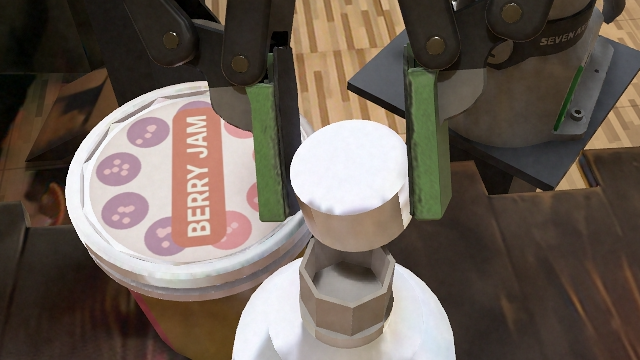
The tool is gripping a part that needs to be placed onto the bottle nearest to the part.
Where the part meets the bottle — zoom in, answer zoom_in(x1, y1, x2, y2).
zoom_in(190, 50, 500, 360)
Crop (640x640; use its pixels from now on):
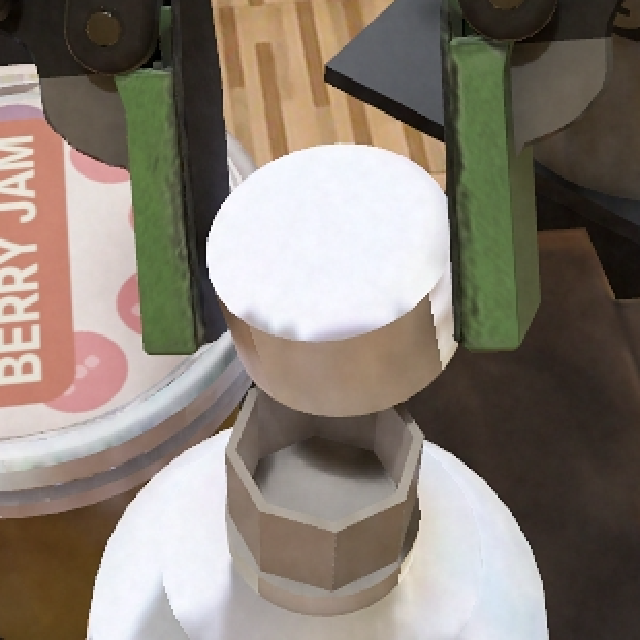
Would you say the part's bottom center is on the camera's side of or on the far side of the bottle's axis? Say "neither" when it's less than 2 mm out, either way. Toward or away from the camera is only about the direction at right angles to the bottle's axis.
Far side
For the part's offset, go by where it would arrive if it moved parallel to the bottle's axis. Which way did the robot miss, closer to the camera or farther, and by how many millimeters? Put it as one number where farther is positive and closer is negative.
+17 mm
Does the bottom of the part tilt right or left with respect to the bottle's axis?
Right
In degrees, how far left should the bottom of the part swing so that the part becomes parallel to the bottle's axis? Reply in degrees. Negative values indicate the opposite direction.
10
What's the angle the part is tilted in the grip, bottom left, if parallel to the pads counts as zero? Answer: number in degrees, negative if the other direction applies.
1
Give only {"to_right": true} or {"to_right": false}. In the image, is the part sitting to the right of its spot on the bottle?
{"to_right": true}
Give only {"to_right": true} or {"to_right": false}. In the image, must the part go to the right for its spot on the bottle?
{"to_right": false}
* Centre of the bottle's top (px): (325, 443)
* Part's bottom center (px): (348, 317)
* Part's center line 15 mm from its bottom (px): (332, 253)
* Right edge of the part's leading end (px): (465, 311)
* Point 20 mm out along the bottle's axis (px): (328, 357)
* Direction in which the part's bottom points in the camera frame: [0.19, 0.60, 0.78]
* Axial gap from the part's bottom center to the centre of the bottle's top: 6 mm
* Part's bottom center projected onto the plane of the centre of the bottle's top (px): (346, 344)
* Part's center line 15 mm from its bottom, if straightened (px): (352, 248)
